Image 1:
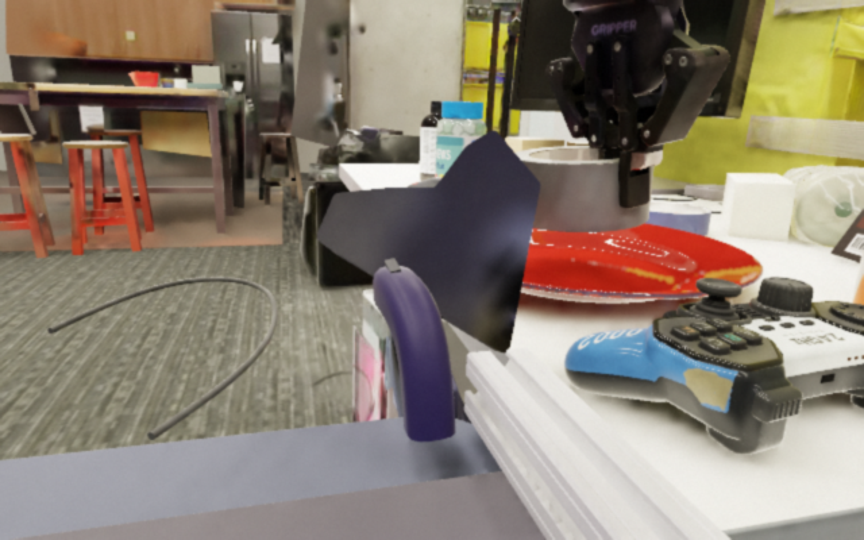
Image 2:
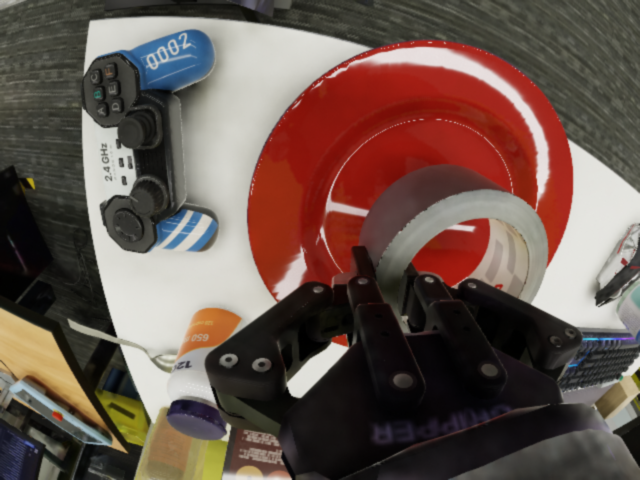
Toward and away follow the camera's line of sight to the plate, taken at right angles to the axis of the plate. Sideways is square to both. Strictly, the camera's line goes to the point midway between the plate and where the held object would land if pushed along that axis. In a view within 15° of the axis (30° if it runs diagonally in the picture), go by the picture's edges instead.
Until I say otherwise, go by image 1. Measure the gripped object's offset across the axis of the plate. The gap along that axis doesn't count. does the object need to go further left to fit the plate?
no

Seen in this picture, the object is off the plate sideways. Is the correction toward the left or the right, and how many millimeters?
Toward the right, 3 mm

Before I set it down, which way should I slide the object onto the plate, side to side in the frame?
Right

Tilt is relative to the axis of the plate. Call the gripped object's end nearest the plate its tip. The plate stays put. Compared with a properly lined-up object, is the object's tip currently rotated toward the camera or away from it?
The tip is rotated 4° away from the camera.

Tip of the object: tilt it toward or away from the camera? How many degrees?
Toward, 4°

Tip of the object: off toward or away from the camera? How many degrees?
Away, 4°

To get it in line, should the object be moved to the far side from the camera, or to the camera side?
To the far side from the camera, 10 mm.

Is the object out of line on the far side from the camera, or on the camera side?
On the camera side, 10 mm.

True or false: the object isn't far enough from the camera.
True

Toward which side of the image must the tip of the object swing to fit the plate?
Left
